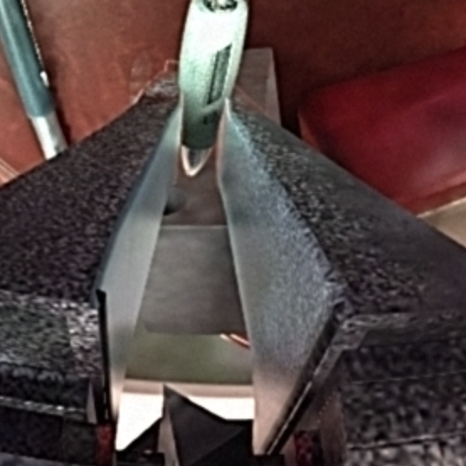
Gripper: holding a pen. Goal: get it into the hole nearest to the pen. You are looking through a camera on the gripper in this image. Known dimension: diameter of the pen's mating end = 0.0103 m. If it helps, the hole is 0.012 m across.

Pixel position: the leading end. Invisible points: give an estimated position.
[190, 172]
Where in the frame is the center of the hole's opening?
[163, 200]
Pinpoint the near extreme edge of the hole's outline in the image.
[166, 215]
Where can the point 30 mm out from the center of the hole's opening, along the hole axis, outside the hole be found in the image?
[139, 96]
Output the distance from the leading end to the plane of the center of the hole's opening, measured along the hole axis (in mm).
7.5
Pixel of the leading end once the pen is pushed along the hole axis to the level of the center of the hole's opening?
[195, 196]
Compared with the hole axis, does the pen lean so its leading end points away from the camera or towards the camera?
away
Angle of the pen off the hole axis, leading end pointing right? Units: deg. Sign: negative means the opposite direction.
-10.3
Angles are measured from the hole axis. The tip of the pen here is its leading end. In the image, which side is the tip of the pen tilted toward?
Left
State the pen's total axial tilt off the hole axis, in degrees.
27.4
